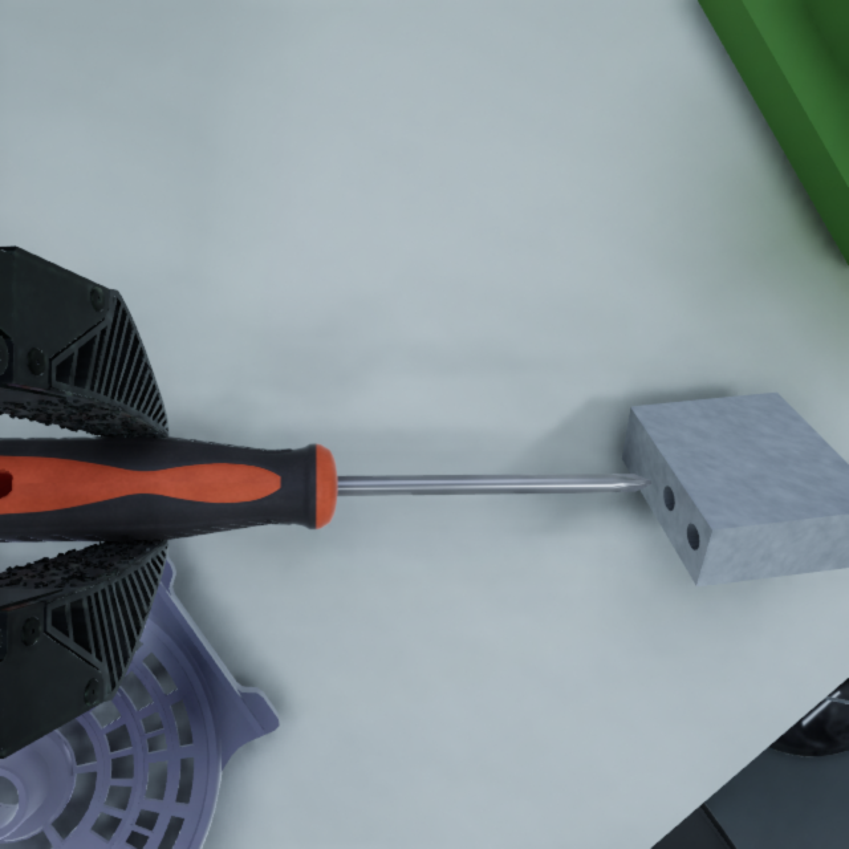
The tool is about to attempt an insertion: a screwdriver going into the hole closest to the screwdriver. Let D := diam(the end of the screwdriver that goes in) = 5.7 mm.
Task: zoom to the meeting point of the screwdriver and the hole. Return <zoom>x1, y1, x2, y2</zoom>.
<zoom>520, 380, 710, 570</zoom>
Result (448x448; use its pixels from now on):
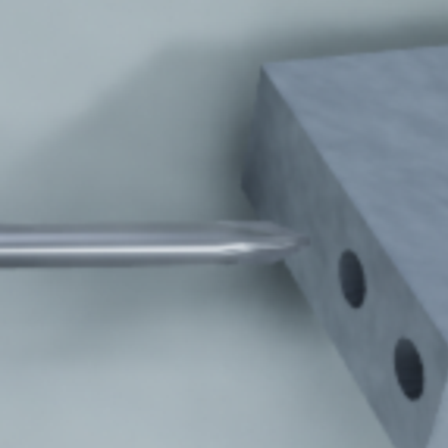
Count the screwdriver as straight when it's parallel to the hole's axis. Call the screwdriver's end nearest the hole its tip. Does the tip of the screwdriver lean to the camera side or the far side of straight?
It leans to the far side, by 4.2°.
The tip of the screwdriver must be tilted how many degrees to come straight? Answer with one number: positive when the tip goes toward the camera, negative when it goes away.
+4.2°
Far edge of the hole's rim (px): [339, 280]
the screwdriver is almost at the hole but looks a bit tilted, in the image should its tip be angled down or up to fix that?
its tip should be angled up.
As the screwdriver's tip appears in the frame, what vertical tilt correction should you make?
Tip tilted up
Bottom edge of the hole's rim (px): [356, 308]
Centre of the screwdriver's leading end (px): [307, 242]
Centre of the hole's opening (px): [352, 278]
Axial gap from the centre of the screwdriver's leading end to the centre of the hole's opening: 5.9 mm
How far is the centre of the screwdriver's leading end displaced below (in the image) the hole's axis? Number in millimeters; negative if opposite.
-5.2
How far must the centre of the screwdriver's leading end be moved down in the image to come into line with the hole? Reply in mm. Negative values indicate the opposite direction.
+5.2
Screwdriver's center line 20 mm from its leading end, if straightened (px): [153, 259]
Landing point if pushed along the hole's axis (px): [353, 237]
